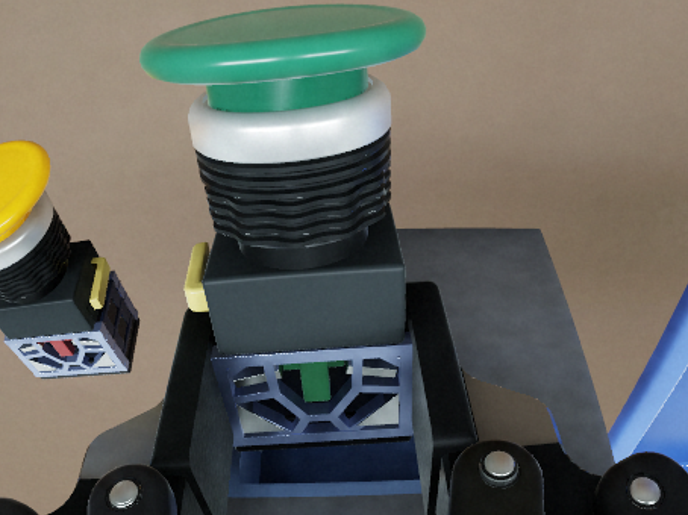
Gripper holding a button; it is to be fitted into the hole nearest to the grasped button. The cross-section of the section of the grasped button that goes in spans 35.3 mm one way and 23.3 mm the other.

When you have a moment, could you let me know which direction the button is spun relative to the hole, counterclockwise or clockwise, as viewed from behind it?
Counterclockwise

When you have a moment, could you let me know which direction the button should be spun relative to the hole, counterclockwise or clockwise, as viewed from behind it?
Clockwise

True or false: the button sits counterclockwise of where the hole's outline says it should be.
True.

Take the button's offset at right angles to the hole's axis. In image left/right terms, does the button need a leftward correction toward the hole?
No

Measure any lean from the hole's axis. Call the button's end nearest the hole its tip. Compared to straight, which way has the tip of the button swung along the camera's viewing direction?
Toward the camera

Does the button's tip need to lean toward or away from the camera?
It needs to lean away from the camera.

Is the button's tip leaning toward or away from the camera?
It's leaning toward the camera.
